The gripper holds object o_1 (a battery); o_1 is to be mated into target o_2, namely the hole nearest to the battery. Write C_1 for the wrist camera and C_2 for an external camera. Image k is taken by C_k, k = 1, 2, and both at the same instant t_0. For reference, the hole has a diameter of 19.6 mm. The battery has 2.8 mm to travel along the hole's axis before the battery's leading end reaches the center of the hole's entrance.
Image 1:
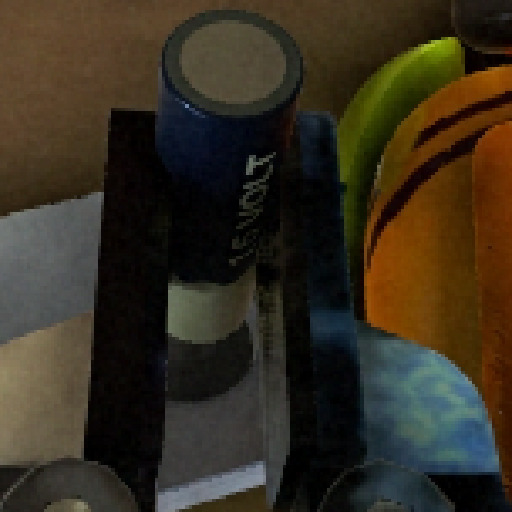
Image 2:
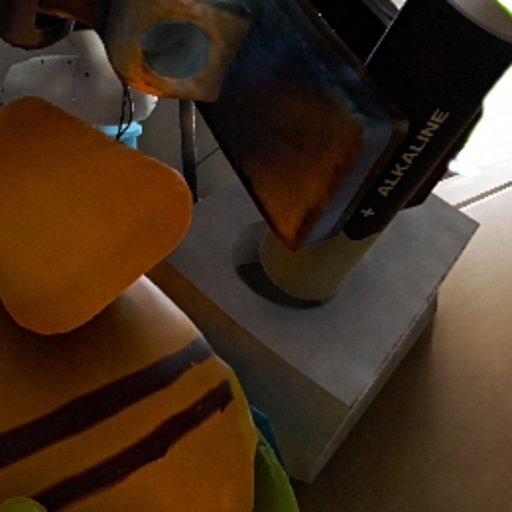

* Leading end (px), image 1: (198, 297)
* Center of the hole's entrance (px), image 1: (187, 326)
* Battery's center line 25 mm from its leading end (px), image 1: (212, 199)
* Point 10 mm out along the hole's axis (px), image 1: (190, 305)
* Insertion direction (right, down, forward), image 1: [-0.03, 0.52, 0.85]
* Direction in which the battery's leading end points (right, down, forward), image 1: [-0.05, 0.65, 0.76]
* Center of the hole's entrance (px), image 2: (287, 261)
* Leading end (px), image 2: (298, 266)
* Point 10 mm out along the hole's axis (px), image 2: (305, 218)
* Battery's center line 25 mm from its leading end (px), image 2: (369, 161)
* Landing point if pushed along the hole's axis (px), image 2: (293, 277)
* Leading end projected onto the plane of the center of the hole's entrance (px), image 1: (197, 303)
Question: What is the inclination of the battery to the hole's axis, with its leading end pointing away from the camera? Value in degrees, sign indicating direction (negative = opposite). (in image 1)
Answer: -9
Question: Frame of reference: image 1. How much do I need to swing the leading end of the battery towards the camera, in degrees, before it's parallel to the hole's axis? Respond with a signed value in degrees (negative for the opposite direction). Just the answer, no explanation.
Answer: -9
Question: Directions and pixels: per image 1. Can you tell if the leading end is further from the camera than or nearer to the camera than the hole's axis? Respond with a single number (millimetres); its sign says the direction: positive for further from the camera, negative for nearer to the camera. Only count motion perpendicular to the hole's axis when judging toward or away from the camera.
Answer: +3.3
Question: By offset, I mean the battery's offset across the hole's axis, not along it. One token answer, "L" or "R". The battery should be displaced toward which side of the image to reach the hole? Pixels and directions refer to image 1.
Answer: L
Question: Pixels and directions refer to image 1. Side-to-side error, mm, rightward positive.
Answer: 0.8 mm
